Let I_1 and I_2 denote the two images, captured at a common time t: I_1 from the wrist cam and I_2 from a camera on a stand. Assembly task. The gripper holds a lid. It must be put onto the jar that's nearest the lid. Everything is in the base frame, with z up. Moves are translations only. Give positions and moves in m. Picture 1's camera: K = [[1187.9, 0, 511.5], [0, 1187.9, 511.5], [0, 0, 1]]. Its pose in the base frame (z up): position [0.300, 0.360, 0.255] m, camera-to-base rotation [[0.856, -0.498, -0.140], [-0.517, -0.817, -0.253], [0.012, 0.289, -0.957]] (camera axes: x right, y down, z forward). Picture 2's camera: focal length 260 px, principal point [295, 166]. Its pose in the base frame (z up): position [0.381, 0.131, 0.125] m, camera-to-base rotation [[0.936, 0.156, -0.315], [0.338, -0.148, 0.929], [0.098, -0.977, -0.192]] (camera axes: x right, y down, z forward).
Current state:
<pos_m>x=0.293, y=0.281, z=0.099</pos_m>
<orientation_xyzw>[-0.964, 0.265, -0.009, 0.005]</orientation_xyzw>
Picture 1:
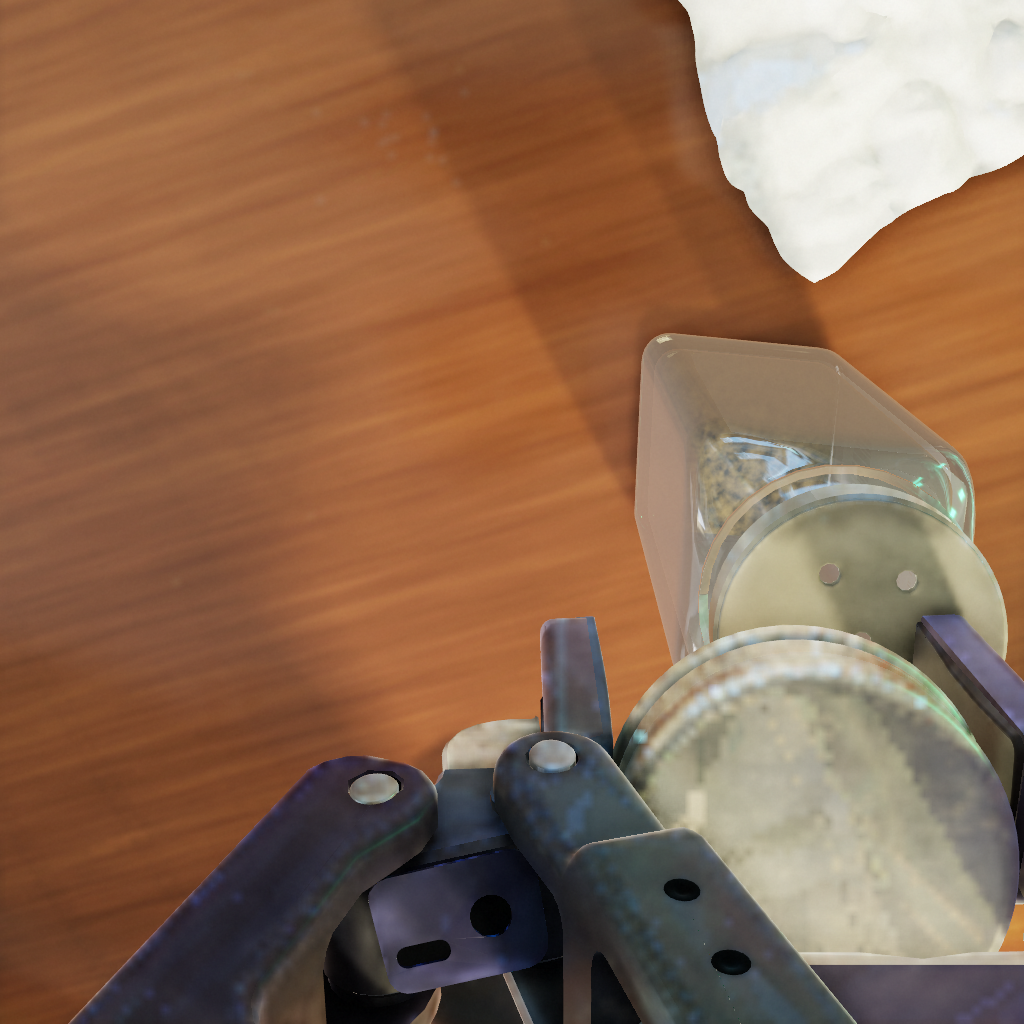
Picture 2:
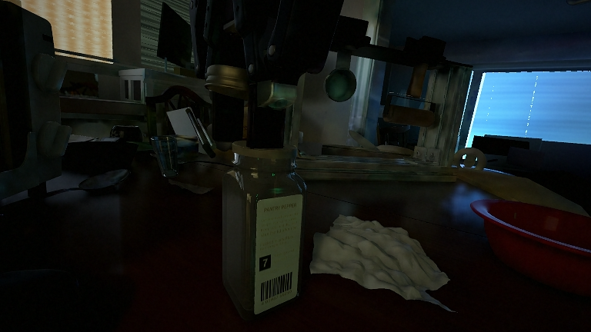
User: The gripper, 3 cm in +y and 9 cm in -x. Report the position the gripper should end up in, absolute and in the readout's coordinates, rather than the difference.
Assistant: x=0.203, y=0.311, z=0.099

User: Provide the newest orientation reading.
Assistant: [-0.964, 0.265, -0.009, 0.005]
